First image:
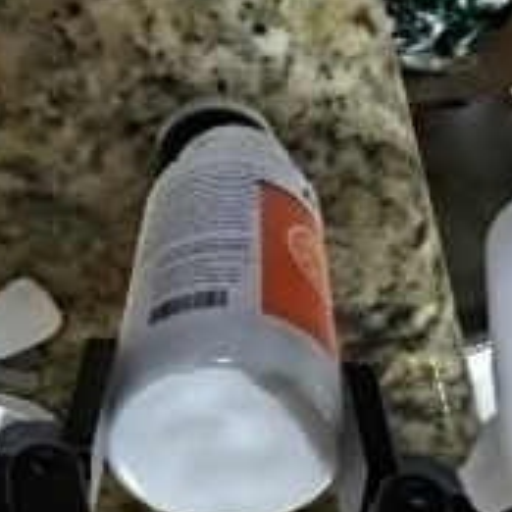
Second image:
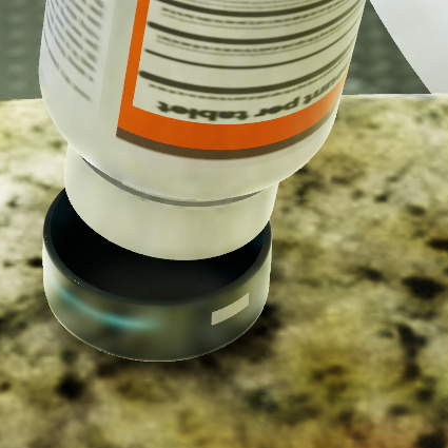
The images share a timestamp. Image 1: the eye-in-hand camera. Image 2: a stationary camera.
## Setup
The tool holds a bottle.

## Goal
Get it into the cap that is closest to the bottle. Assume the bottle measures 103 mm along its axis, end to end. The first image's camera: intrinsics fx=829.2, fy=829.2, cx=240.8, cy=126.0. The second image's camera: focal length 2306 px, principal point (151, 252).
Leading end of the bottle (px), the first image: (234, 176)
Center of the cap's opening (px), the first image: (216, 167)
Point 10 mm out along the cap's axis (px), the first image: (215, 181)
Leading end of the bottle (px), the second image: (169, 184)
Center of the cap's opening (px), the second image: (157, 228)
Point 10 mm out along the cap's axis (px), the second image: (158, 183)
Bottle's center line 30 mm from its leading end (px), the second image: (194, 52)
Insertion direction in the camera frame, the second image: [-0.02, 0.75, 0.66]
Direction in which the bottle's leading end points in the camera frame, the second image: [-0.13, 0.71, 0.70]
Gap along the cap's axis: 5.3 mm
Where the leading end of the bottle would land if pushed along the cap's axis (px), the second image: (168, 208)
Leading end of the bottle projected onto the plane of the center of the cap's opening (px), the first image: (234, 169)
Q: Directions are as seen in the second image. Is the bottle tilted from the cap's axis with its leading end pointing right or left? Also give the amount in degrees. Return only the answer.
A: Left, 7°
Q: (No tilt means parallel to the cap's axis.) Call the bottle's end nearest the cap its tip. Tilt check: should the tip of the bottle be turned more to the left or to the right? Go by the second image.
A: right
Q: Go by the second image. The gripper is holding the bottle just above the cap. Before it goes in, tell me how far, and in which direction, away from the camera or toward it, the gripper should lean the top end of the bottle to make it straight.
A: 3 degrees, away from the camera
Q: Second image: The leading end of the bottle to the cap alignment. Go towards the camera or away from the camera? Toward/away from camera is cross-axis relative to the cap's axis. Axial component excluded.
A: Towards
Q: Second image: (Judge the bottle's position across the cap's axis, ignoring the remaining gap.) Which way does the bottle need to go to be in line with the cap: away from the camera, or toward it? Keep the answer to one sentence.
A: It needs to go toward the camera.
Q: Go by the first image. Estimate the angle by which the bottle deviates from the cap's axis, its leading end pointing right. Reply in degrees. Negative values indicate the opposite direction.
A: 1
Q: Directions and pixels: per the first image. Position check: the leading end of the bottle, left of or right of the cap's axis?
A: Right
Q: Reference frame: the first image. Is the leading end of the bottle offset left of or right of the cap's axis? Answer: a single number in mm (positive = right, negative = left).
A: 5.7
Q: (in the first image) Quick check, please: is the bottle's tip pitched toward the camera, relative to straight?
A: Yes
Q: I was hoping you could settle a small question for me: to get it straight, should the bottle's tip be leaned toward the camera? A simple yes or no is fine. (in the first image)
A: No
